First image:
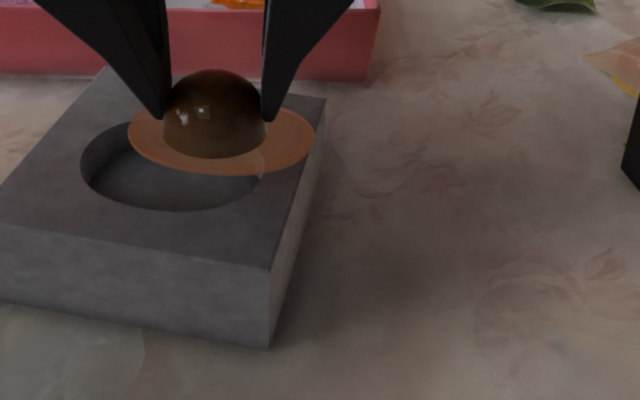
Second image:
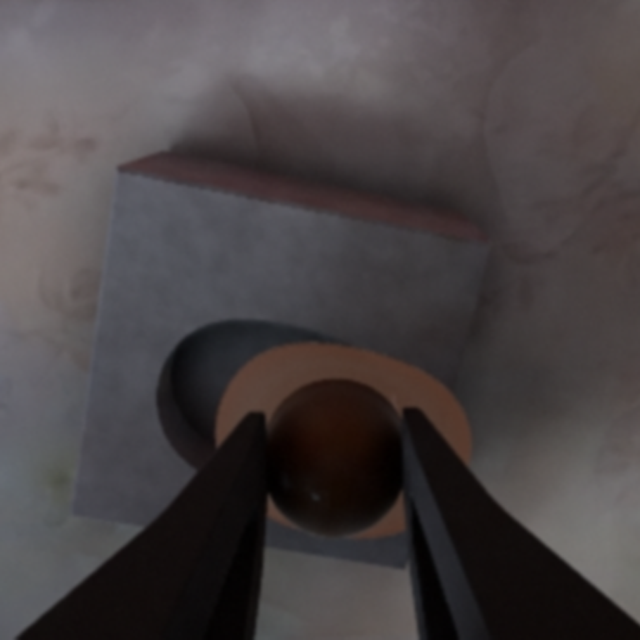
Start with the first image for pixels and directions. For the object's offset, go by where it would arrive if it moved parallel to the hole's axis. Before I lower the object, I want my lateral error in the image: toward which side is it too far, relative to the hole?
The right.

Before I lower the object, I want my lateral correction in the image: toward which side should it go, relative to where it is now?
The left.

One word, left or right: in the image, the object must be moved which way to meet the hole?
left

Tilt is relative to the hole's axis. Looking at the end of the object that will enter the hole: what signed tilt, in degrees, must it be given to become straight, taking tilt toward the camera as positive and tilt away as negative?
-5°

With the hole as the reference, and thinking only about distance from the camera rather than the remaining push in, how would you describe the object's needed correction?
Further from the camera

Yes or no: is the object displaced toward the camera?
Yes
